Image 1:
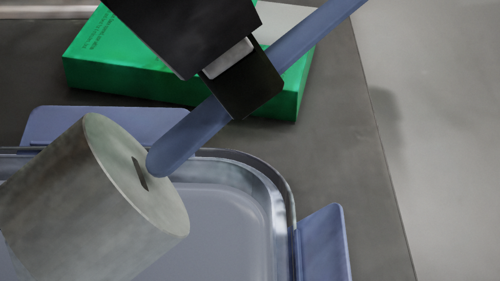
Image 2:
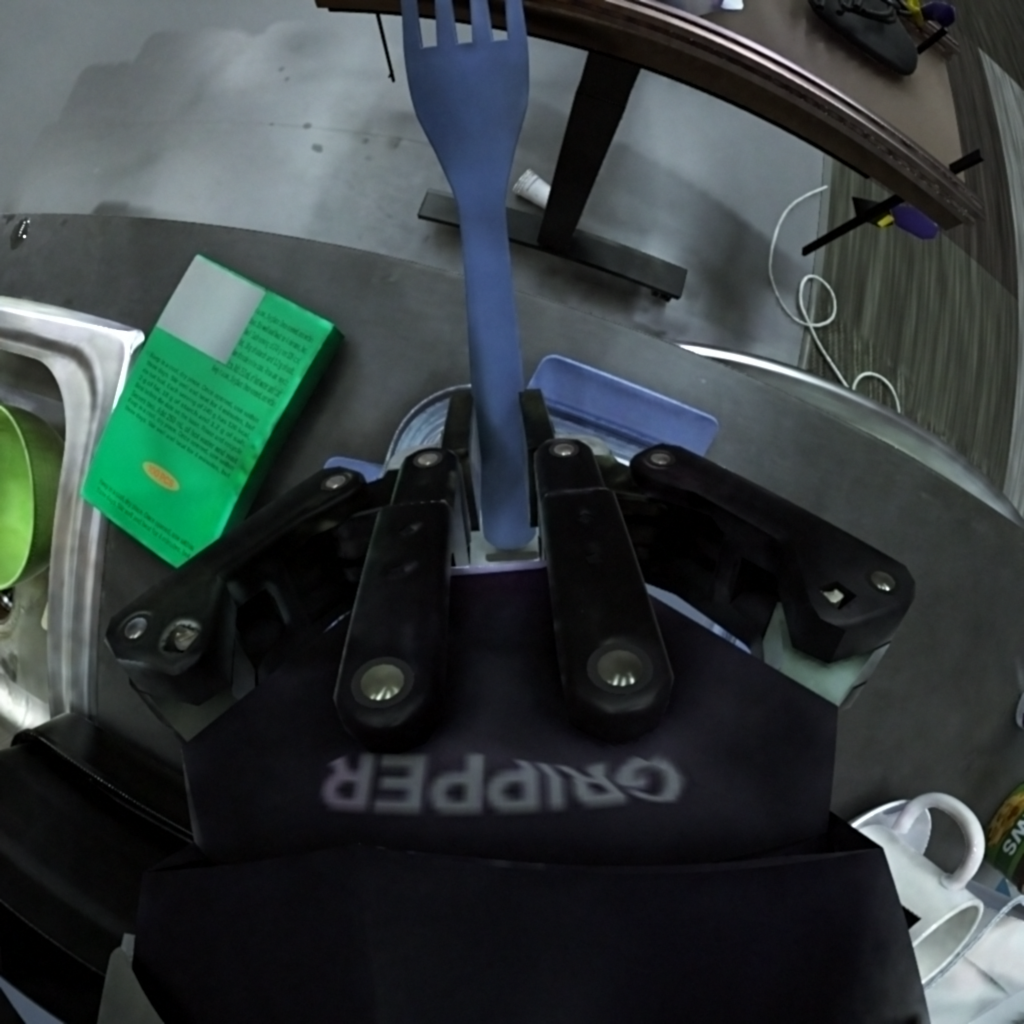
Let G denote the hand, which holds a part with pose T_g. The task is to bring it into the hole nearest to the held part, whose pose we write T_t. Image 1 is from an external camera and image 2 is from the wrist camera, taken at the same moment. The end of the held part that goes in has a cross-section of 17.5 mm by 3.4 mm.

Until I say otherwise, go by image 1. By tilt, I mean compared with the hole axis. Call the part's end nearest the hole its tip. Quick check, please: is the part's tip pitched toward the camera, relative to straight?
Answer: Yes

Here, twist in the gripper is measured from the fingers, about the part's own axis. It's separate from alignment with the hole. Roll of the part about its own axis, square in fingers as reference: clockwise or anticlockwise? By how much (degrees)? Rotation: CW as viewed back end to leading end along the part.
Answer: 0 degrees

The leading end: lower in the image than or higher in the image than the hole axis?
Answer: lower

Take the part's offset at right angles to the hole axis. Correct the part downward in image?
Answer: No

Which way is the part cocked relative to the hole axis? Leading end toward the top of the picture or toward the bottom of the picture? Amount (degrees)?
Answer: 1 degree down

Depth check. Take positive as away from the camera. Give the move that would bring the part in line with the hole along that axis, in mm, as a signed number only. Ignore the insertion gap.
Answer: -1.1

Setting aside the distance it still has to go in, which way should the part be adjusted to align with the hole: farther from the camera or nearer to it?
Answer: Nearer

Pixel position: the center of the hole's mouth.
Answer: (139, 173)

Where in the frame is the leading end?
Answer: (148, 170)

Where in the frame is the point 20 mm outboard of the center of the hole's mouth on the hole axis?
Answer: (182, 138)

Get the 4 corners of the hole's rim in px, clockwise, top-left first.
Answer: (130, 154), (137, 160), (149, 192), (142, 187)

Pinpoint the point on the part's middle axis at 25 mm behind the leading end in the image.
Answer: (201, 126)

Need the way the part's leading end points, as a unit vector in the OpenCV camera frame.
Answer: [-0.76, 0.64, 0.08]

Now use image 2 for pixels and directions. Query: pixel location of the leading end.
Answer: (511, 547)

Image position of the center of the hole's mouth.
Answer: (512, 556)

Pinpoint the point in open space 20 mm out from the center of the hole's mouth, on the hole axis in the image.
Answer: (511, 510)

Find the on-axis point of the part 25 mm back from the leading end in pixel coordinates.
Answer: (505, 486)

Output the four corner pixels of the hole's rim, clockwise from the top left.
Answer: (484, 553), (538, 550), (539, 559), (485, 562)

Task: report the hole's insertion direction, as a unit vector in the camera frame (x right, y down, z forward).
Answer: [0.02, 0.78, 0.63]

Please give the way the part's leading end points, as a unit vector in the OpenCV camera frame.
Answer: [0.07, 0.78, 0.62]

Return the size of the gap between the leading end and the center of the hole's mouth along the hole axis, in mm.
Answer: 2.6

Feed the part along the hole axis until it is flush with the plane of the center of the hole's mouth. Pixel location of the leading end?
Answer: (511, 553)

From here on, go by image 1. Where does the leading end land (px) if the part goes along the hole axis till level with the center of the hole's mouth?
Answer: (142, 175)

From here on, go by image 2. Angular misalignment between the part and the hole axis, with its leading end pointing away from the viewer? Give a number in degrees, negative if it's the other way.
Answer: -1

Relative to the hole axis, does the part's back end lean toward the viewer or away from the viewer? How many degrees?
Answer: 1 degree away
